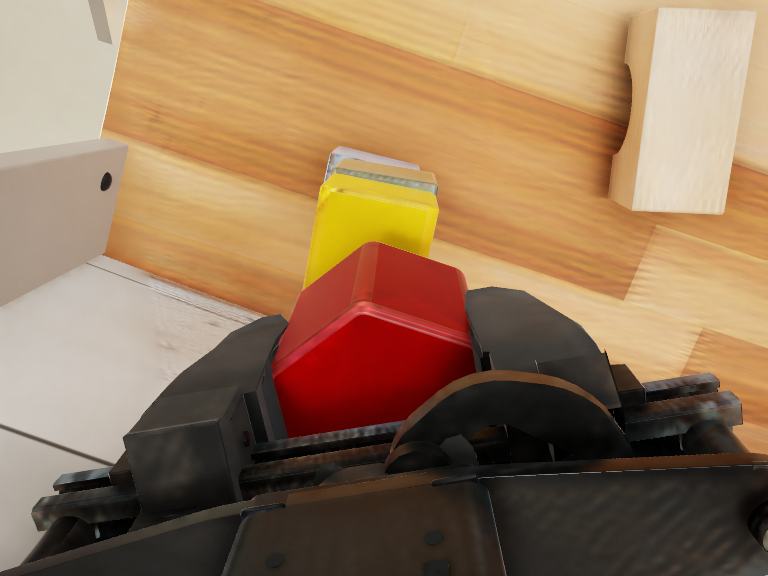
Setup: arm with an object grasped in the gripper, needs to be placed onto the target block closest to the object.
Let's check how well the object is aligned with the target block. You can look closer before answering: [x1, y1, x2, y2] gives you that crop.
[210, 70, 640, 500]
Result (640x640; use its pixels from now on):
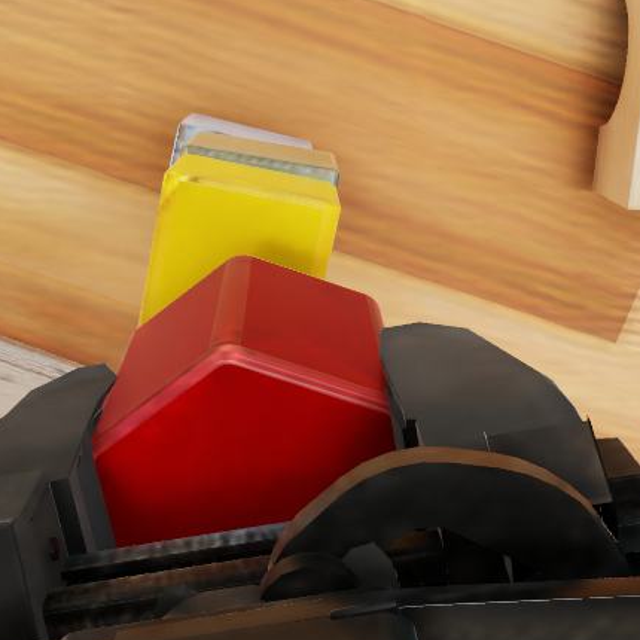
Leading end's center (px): [264, 385]
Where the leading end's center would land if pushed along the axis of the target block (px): [267, 352]
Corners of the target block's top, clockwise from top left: [165, 169], [340, 204], [302, 378], [135, 345]
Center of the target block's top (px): [235, 276]
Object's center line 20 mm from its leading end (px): [261, 441]
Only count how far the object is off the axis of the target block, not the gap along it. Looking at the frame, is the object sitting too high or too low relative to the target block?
Too low
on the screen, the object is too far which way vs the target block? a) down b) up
a
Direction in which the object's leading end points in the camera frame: [0.03, -0.32, 0.95]
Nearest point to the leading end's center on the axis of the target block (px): [228, 302]
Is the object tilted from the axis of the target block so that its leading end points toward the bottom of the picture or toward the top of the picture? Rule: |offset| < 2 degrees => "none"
Up
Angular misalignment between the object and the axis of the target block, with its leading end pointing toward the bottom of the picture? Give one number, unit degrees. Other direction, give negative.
-3
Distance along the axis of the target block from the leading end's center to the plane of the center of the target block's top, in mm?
Can't tell exactly when looking along the axis: probably 10 to 28 mm. A look from the side would help.
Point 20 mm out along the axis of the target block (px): [227, 306]
